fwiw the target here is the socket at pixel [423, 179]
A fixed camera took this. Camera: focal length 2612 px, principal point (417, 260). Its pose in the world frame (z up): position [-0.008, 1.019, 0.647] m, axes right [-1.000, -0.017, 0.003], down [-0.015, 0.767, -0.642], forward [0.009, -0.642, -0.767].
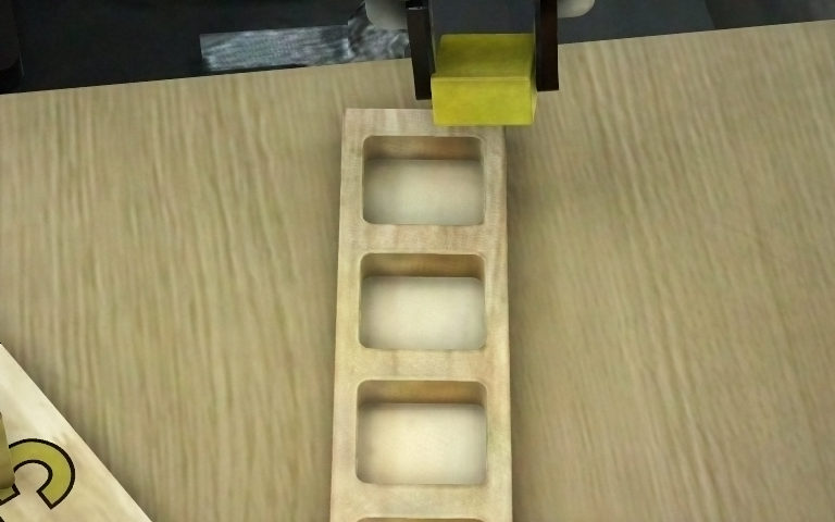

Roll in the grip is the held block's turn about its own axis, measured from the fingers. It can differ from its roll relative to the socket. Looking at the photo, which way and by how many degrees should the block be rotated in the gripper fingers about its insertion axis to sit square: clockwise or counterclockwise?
counterclockwise, 7°

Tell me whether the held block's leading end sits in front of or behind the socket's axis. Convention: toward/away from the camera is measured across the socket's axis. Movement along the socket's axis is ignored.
Behind

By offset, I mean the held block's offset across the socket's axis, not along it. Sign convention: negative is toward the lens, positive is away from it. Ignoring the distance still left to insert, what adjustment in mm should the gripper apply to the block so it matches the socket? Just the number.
-8.3

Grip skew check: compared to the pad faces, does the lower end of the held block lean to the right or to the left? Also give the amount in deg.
0°

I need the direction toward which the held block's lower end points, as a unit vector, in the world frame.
[-0.08, 0.31, -0.95]

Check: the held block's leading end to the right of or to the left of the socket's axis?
Right

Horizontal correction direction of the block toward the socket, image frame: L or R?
L

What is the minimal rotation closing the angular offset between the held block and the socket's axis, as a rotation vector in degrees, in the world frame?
[-18, -5, 0]

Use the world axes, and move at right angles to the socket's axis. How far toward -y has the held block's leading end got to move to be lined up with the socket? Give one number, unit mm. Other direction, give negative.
-8.1

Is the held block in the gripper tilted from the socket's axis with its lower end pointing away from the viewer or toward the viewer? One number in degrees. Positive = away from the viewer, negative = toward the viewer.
-18

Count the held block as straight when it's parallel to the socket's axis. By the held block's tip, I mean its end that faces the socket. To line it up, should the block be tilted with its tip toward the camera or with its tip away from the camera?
Tilt it 18° with its tip away from the camera.

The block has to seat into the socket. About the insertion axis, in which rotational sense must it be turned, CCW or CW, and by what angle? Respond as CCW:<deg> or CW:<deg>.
CCW:6

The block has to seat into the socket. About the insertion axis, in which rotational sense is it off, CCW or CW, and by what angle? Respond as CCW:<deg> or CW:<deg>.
CW:6

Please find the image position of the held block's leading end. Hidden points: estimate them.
(488, 103)

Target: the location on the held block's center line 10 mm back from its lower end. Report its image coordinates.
(486, 75)

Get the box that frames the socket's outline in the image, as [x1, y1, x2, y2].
[359, 134, 484, 225]

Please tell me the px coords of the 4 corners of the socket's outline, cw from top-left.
(363, 134), (484, 136), (484, 225), (359, 223)

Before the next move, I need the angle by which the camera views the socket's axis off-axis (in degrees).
42

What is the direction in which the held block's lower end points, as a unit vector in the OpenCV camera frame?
[0.08, 0.85, 0.53]

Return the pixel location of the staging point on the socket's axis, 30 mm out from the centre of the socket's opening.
(423, 116)

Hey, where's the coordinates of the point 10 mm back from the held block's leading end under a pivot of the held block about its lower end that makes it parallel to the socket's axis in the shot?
(488, 81)

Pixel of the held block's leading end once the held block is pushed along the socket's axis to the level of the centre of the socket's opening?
(486, 161)
